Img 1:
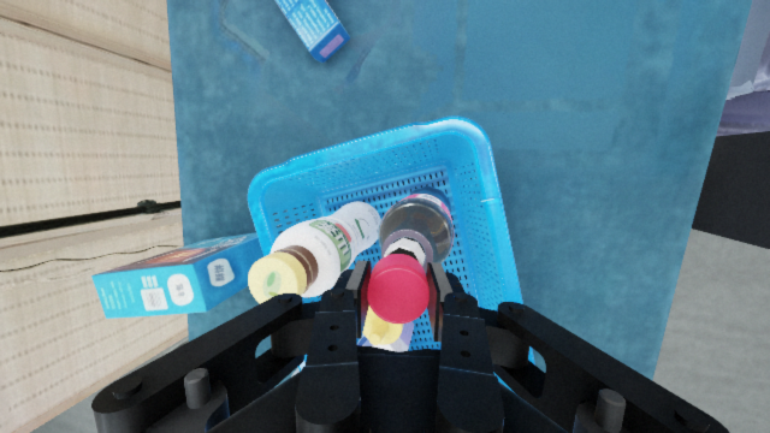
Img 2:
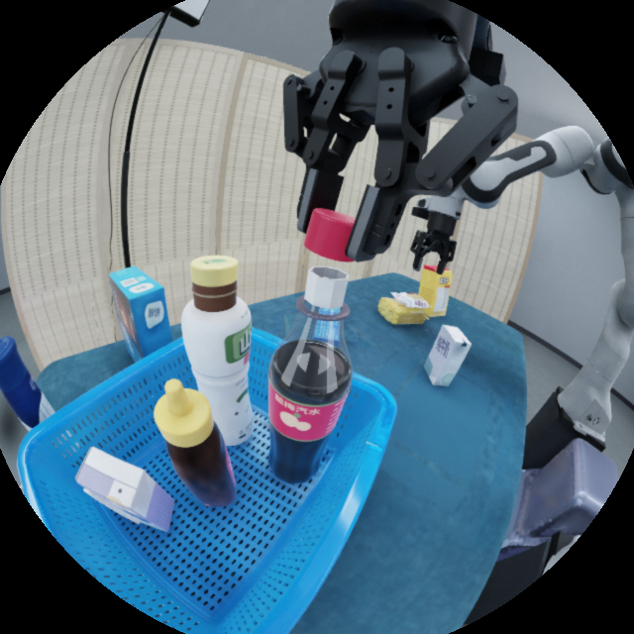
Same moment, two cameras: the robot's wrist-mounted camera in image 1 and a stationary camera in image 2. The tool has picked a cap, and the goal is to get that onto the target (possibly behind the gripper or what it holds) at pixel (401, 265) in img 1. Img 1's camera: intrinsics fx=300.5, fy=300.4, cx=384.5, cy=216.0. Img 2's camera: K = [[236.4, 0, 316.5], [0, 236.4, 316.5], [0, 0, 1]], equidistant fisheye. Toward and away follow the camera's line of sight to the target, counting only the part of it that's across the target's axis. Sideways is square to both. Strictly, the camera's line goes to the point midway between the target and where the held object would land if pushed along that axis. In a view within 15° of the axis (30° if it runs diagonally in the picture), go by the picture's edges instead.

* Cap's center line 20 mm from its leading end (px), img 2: [341, 216]
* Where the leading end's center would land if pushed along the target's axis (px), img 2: [325, 273]
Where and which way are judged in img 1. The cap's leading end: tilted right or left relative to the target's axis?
Left
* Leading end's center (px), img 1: [398, 280]
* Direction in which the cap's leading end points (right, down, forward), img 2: [-0.27, 0.79, 0.54]
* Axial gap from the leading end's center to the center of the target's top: 14.0 mm
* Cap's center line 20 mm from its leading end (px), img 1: [398, 296]
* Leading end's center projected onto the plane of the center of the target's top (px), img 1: [402, 271]
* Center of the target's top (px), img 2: [329, 272]
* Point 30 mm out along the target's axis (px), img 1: [392, 285]
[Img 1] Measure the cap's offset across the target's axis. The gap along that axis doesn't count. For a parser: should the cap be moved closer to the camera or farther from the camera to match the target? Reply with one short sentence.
It should be moved closer to the camera.
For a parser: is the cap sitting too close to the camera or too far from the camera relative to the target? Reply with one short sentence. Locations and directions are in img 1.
It is too far from the camera.
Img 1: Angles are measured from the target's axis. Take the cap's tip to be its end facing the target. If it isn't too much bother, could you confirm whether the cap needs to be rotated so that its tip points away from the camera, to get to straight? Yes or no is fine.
No
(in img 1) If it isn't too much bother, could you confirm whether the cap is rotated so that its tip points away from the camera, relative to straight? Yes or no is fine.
Yes
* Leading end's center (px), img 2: [329, 250]
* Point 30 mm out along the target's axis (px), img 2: [338, 222]
